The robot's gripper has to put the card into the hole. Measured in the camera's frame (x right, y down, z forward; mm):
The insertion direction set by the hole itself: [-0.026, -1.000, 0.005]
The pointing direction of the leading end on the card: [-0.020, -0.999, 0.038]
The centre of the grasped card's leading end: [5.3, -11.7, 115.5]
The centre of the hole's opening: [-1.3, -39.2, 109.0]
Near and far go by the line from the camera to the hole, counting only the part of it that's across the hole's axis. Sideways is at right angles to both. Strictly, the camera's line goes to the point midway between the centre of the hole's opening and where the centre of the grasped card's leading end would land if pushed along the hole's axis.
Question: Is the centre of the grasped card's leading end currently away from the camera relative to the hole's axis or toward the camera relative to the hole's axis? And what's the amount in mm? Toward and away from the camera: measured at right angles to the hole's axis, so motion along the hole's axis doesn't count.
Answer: away, 6.8 mm
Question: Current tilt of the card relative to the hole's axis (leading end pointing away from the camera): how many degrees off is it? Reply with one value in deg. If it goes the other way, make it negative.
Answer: 2
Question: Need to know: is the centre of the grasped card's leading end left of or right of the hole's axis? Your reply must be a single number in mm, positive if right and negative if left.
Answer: 5.6
